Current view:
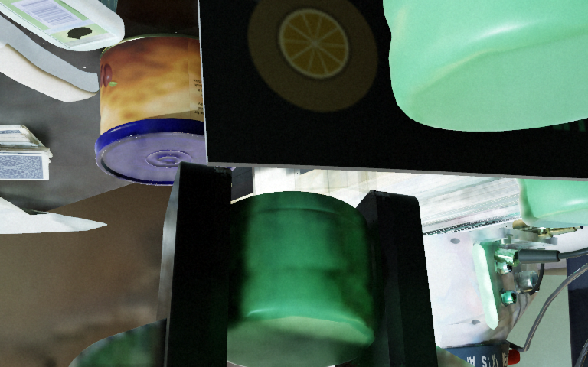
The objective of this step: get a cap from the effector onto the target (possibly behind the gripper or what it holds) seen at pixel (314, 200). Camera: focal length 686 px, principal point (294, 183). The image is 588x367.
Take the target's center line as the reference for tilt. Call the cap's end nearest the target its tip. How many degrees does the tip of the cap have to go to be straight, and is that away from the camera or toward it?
20°, toward the camera
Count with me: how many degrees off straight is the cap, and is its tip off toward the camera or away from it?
20 degrees, away from the camera.
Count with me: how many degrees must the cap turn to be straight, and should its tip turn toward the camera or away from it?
20 degrees, toward the camera.
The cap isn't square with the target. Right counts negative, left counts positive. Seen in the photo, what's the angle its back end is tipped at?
2°
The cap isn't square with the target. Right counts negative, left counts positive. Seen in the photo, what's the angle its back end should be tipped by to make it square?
-2°
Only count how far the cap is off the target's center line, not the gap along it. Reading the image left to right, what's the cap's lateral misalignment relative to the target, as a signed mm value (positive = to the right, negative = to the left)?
-4.5 mm
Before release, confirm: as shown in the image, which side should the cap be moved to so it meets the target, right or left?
Right
